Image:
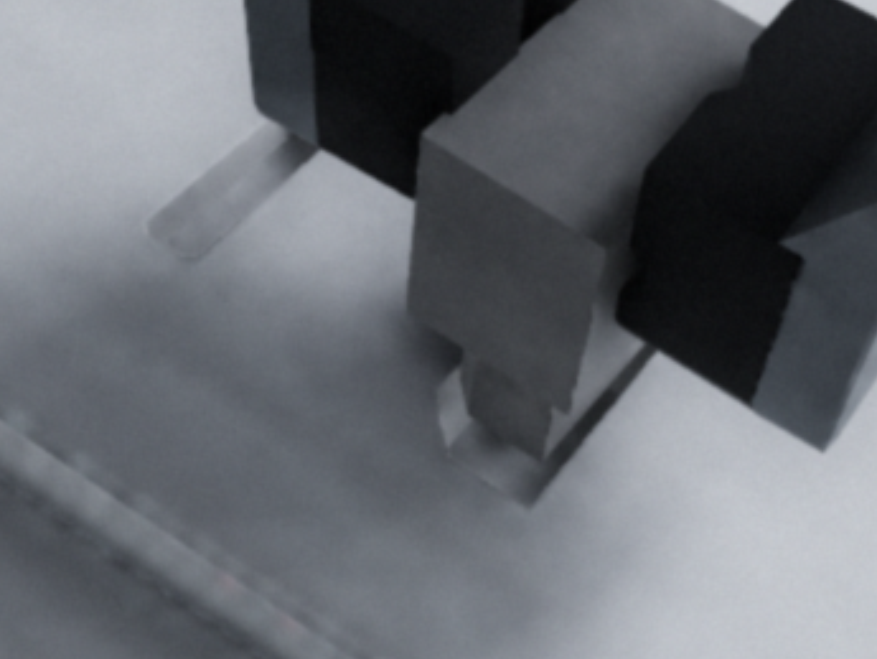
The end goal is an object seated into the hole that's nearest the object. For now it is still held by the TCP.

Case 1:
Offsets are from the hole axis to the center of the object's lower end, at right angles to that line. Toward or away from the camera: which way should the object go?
Toward the camera
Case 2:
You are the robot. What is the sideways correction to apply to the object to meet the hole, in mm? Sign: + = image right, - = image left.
-0.7 mm
